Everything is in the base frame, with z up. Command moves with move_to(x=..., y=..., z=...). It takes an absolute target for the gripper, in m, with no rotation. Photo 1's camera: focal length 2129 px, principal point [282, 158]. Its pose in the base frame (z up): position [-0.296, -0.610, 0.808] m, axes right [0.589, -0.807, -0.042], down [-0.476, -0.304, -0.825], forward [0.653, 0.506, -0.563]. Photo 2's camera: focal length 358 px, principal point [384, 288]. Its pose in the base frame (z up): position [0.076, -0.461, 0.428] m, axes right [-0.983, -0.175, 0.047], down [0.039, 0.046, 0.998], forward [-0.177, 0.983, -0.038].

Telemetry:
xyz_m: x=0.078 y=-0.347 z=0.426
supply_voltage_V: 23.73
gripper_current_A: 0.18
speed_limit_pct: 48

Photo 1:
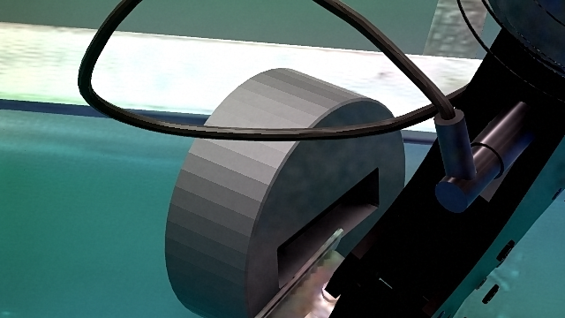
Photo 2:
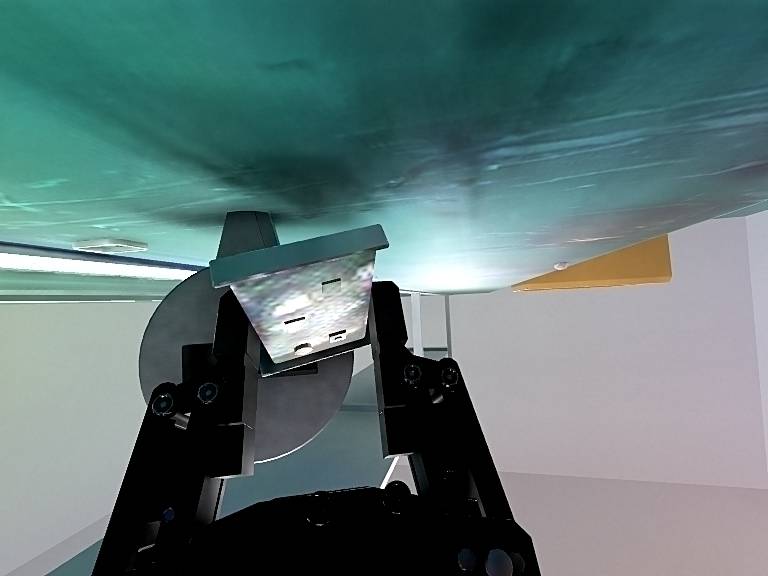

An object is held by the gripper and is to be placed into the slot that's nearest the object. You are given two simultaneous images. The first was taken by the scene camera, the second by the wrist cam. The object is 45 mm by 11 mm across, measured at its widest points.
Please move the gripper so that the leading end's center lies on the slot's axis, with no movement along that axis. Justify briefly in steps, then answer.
Now at x=0.078 y=-0.347 z=0.426
Move by x=0.025 y=-0.001 z=0.004
x: 0.078 + 0.025 = 0.103
y: -0.347 - 0.001 = -0.348
z: 0.426 + 0.004 = 0.430
Final answer: move_to(x=0.103, y=-0.348, z=0.430)
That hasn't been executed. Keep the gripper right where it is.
move_to(x=0.078, y=-0.347, z=0.426)
